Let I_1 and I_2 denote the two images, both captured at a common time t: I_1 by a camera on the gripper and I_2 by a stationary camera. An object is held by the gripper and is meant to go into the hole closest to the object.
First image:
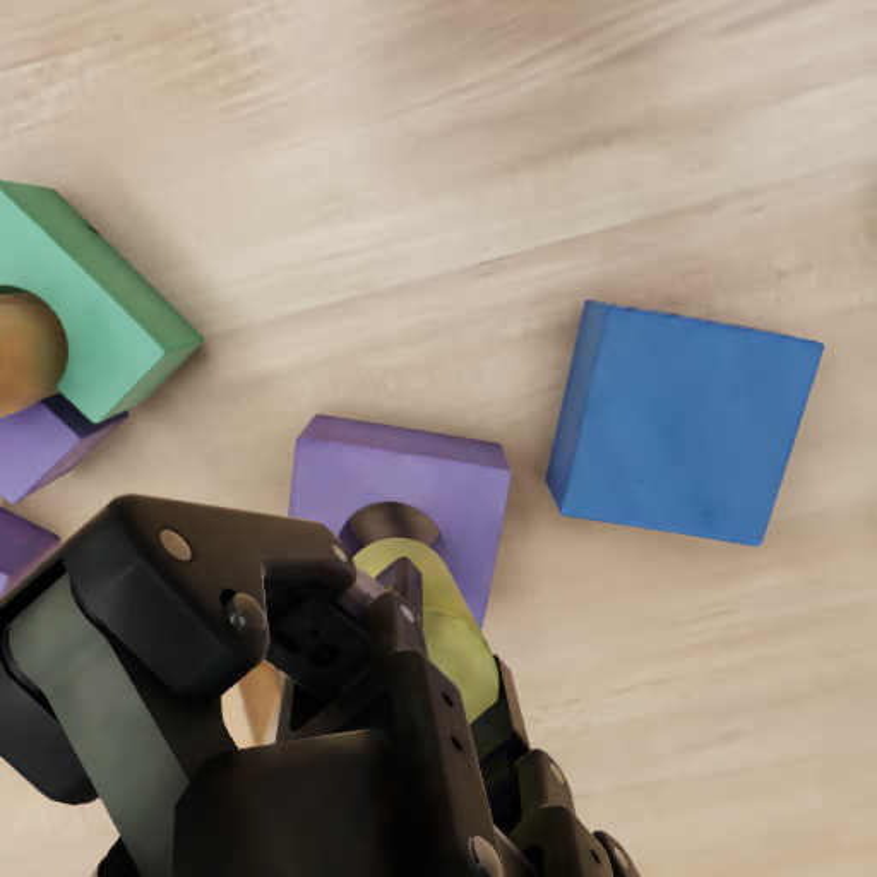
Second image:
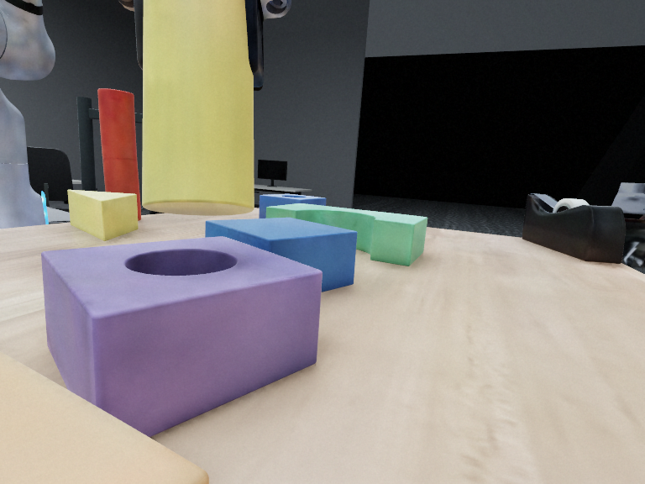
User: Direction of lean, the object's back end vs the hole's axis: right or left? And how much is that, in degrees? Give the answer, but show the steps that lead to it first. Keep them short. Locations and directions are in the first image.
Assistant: Leading end at [395, 593]
10 mm back along its center line: [398, 602]
If it were straight, that would be at [393, 608]
The difference has a component of 3.2 px right
At about 3.12 px/mm, that's 3.2 / 3.12 = 1.0 mm
Its back end leans asin(1.0 / 10) = 6° that way, so its leading end points left
Final answer: Right, 6°
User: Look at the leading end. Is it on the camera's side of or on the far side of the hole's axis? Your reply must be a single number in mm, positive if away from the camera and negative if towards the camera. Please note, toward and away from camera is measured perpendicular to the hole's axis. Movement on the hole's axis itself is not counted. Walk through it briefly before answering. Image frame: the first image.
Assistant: The first image: leading end at [395, 593], hole at [390, 552]
The second image: leading end at [200, 209], hole at [183, 260]
Let g be the gap along the axis, d the offset away from the first image's camera, and s the offset to the right in the first image
s ≈ 4.0 mm
In the first image it looks 13.1 mm out along the axis: 0.42 g + 0.91 d - 0.02 s = 13.1
In the second image it looks 18.4 mm out along the axis: 0.97 g - 0.22 d + 0.1 s = 18.4
Solving: g = 19.8 mm, d = 5.4 mm
Final answer: 5.4
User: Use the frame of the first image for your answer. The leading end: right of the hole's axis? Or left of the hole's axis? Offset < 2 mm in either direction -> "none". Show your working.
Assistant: Leading end at [395, 593], hole at [390, 552]
Gap along the axis ≈ 19.8 mm
Pushed straight in, it lands at [399, 567]
Its miss has a component of 11.0 px right
Scale that way ≈ 2.77 px/mm
Offset = 11.0 / 2.77 = 4.0 mm
Final answer: Right
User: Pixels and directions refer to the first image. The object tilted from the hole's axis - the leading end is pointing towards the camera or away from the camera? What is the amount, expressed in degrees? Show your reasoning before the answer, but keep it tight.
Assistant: Leading end at [395, 593]
10 mm back along its center line: [398, 602]
If it were straight, that would be at [393, 608]
The difference has a component of 6.0 px towards the camera
At about 2.81 px/mm, that's 6.0 / 2.81 = 2.1 mm
Its back end leans asin(2.1 / 10) = 12° that way, so its leading end points away from the camera
Final answer: Away, 12°
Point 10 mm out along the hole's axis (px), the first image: [388, 564]
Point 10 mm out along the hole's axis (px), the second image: [183, 234]
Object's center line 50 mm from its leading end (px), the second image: [201, 75]
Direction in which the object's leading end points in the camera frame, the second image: [0.01, 1.00, -0.04]
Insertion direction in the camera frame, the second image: [-0.07, 0.98, 0.18]
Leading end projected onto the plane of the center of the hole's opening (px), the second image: [200, 262]
